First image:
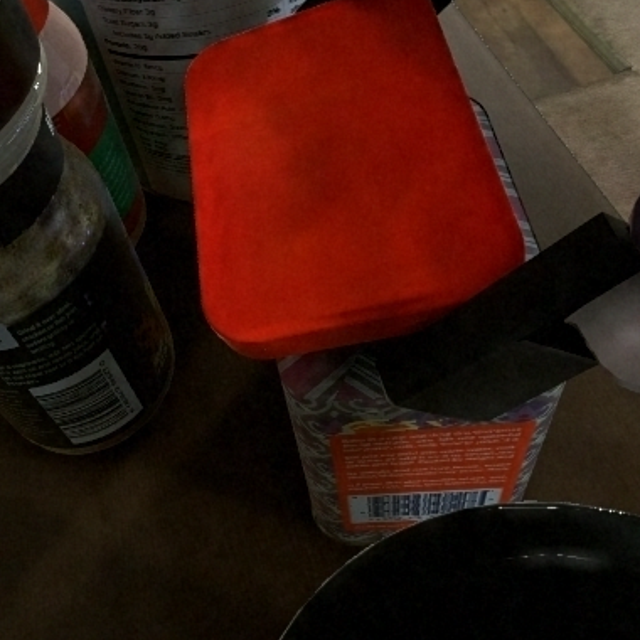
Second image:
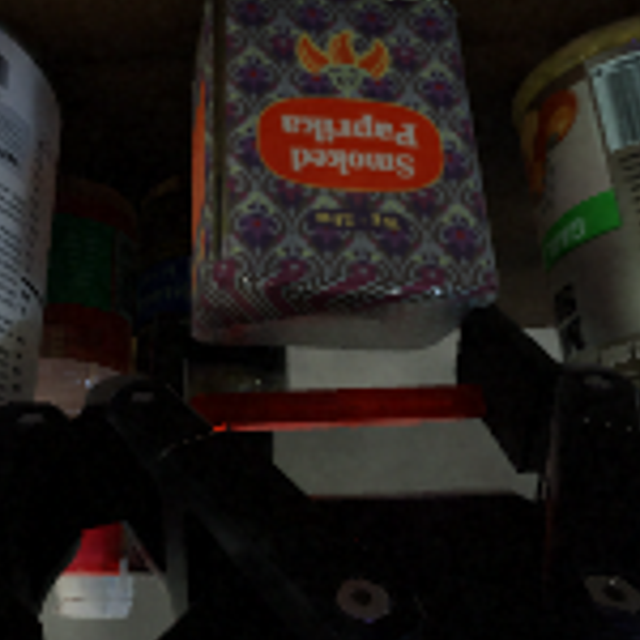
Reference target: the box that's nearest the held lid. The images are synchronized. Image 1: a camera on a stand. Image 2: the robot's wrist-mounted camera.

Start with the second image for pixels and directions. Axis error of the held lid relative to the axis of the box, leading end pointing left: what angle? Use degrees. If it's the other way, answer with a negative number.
+1

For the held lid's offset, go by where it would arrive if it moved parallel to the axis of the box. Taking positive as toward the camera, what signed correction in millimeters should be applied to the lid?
+8 mm

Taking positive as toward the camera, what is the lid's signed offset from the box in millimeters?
-8 mm

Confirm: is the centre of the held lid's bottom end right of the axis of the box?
no

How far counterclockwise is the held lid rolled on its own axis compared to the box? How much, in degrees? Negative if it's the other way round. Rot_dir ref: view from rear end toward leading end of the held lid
0

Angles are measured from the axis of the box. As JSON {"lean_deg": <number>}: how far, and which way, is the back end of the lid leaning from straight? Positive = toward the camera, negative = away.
{"lean_deg": -11}
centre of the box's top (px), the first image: x=390, y=228
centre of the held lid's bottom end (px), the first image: x=332, y=167
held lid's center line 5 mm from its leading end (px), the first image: x=324, y=150
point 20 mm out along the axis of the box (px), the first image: x=389, y=152
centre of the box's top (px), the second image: x=333, y=317
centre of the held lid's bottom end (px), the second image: x=320, y=396
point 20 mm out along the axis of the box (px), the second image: x=338, y=401
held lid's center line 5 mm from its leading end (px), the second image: x=321, y=418
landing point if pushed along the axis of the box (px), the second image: x=316, y=329
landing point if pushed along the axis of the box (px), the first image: x=337, y=227
